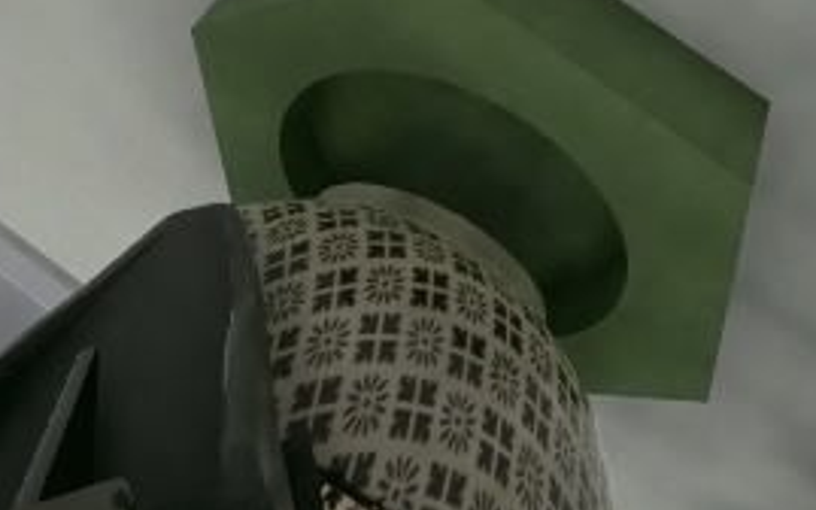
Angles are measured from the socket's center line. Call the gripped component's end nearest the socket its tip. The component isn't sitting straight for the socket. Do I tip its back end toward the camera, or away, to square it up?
Toward
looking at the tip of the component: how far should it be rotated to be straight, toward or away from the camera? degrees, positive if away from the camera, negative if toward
+6°
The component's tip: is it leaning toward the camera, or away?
toward
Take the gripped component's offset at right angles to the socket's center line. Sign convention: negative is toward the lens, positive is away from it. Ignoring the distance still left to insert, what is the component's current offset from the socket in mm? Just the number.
10.4
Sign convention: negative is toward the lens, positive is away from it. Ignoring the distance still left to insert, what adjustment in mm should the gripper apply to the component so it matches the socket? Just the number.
-10.4
